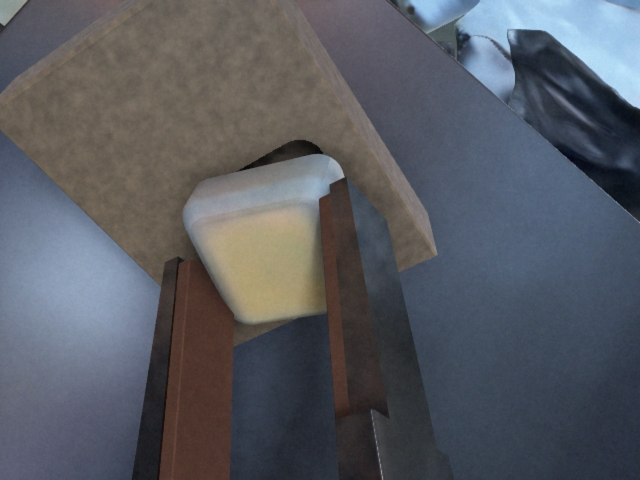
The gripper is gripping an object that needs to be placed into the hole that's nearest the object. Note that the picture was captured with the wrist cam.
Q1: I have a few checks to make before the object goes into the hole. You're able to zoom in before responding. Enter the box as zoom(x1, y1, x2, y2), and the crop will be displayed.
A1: zoom(110, 40, 450, 380)
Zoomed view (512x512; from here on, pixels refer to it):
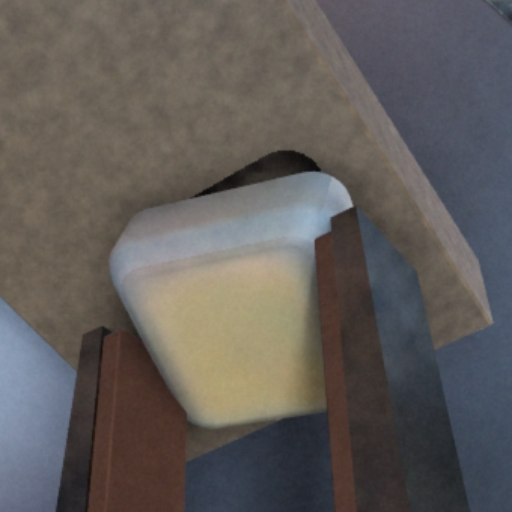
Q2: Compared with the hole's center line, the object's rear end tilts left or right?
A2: Left
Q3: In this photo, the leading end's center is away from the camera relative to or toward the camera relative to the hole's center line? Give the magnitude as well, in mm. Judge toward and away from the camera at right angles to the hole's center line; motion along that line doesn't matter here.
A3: 1.8 mm toward
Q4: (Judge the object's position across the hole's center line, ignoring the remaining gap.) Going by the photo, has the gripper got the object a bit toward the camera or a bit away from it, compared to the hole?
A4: A bit toward the camera, 1.8 mm.
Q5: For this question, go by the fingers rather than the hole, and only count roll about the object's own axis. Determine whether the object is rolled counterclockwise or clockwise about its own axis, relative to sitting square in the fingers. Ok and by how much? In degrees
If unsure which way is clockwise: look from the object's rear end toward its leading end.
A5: 14° clockwise
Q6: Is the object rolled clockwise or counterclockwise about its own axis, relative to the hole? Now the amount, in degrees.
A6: 14° clockwise
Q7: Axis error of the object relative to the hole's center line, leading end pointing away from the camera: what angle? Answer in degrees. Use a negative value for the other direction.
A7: 2
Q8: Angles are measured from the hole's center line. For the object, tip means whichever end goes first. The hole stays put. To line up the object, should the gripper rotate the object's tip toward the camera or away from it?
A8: Rotate the tip 2° toward the camera.
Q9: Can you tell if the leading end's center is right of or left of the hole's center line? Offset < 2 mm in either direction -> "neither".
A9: neither
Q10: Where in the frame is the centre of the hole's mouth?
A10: (262, 281)
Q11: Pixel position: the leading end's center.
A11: (264, 287)
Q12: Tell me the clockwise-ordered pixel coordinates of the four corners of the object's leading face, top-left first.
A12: (116, 211), (340, 161), (405, 358), (202, 390)
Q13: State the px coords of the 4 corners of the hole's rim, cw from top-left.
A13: (96, 249), (298, 137), (420, 312), (233, 399)
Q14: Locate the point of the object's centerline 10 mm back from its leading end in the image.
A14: (251, 327)
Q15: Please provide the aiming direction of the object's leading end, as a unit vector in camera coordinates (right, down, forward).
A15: [0.14, -0.57, 0.81]
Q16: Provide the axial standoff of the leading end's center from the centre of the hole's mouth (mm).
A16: 3.7
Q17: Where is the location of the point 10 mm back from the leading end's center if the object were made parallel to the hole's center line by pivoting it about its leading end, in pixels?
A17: (262, 329)
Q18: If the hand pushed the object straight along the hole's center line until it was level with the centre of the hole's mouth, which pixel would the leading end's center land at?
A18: (266, 272)
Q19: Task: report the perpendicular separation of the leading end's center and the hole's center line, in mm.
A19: 1.9
